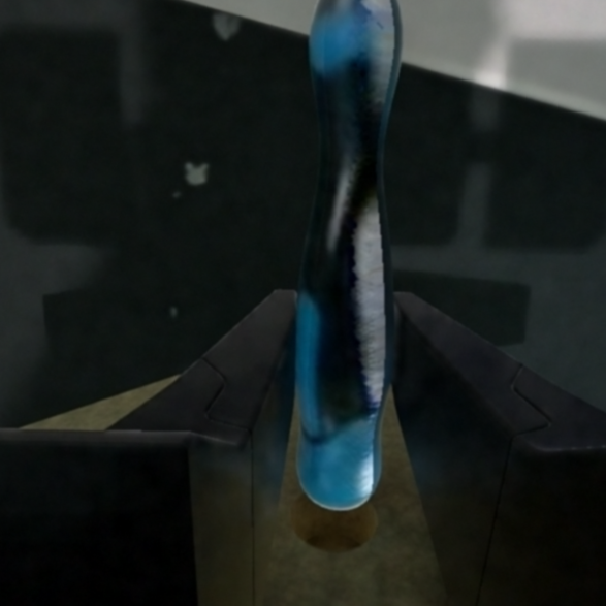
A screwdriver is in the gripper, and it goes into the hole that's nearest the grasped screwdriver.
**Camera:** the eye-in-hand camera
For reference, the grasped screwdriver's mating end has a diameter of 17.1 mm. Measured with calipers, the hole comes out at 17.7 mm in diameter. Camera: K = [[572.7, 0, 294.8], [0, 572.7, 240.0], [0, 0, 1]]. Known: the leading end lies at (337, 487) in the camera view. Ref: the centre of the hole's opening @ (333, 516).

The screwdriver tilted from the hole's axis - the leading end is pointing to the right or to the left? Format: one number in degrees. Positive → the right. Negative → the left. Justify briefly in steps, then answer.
Leading end at (337, 487)
50 mm back along its center line: (347, 266)
If it were straight, that would be at (343, 258)
The difference has a component of 4.4 px to the right
At about 5.6 px/mm, that's 4.4 / 5.6 = 0.8 mm
Its back end leans asin(0.8 / 50) = 1° that way, so its leading end points to the left
So: -1

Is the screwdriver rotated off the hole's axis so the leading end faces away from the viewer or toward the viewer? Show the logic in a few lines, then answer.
If it were straight, the screwdriver would be seen about 50° from end-on
It's seen about 46° from end-on
Its back end leans 50 - 46 = 4° toward the viewer, so its leading end points away from the viewer
So: away

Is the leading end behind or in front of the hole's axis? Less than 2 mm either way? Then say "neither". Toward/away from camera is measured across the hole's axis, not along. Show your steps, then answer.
Leading end at (337, 487), hole at (333, 516)
Gap along the axis ≈ 3.7 mm
Pushed straight in, it lands at (337, 502)
Its miss has a component of 13.7 px away from the viewer
Scale that way ≈ 3.55 px/mm
Offset = 13.7 / 3.55 = 3.9 mm
So: behind

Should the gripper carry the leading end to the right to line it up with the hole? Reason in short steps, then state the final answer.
Leading end at (337, 487), hole at (333, 516)
Gap along the axis ≈ 3.7 mm
Pushed straight in, it lands at (337, 502)
Its miss has a component of 3.4 px to the right
Scale that way ≈ 4.88 px/mm
Offset = 3.4 / 4.88 = 0.7 mm
So: no

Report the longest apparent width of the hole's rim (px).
89 px

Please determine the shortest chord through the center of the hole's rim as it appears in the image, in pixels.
65 px

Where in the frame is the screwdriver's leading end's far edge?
(338, 463)

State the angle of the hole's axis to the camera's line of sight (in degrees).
48°

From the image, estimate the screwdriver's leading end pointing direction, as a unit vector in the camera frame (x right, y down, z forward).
[-0.01, 0.93, 0.36]

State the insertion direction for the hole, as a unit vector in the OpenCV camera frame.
[0.00, 0.96, 0.28]
